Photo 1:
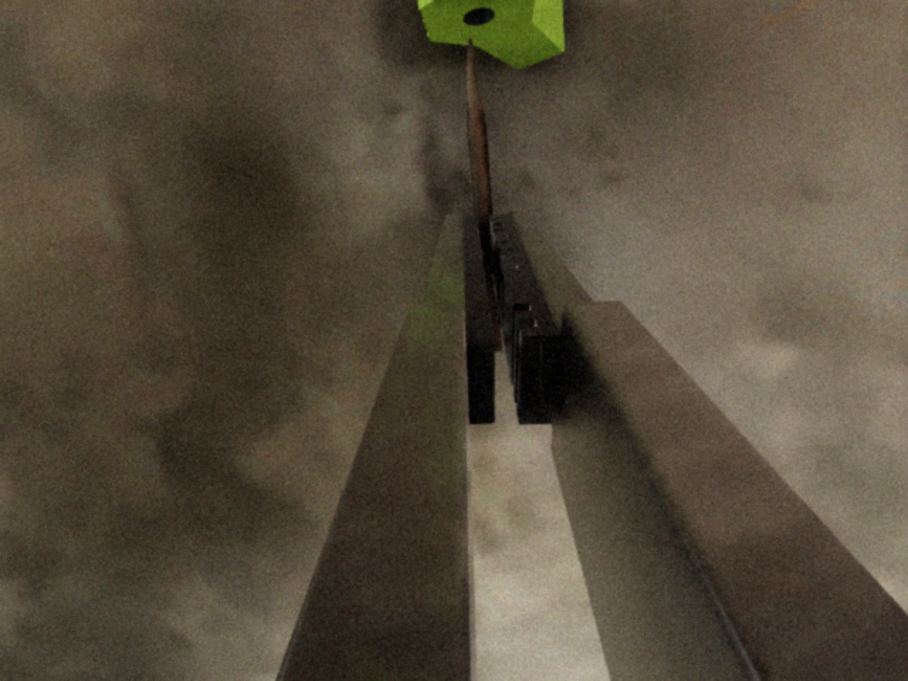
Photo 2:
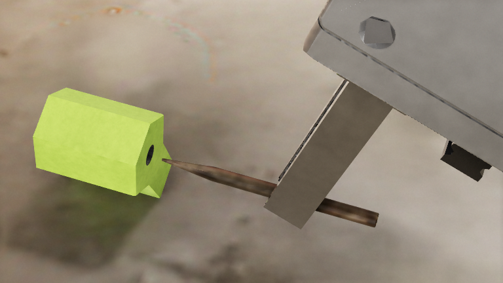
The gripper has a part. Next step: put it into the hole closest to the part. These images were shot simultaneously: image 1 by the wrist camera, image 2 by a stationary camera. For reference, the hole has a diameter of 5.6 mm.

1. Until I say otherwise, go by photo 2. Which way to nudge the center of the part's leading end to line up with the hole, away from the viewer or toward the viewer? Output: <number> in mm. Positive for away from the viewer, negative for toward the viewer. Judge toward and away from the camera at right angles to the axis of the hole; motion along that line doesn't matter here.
2.9

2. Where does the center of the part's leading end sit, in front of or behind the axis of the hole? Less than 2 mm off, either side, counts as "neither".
in front

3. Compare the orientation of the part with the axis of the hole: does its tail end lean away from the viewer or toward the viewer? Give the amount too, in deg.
toward, 0.8 deg

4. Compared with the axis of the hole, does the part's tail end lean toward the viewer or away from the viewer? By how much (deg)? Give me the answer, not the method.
toward, 0.8 deg
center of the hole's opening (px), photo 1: [478, 17]
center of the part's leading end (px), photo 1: [469, 39]
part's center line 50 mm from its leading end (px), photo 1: [488, 285]
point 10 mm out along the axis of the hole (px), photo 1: [483, 71]
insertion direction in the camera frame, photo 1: [-0.10, -0.97, -0.21]
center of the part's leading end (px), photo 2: [162, 159]
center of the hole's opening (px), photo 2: [150, 155]
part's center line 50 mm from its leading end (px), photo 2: [325, 205]
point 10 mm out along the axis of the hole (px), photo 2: [181, 164]
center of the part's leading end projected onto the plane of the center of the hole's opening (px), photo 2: [147, 155]
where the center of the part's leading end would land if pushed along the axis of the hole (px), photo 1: [467, 13]
